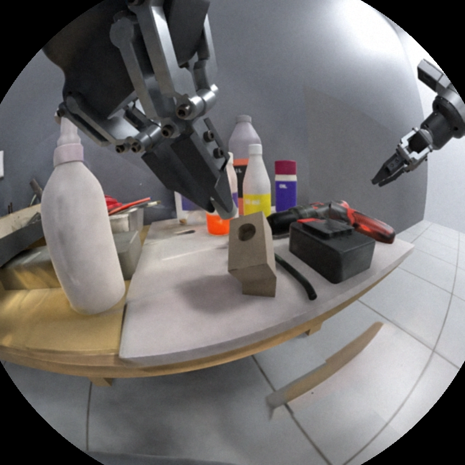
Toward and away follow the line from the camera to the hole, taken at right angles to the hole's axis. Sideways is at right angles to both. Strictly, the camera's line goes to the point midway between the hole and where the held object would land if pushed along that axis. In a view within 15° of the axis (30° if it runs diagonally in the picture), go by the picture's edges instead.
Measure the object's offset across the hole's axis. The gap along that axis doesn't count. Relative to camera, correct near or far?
Near
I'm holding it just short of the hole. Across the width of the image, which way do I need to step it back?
To the right.
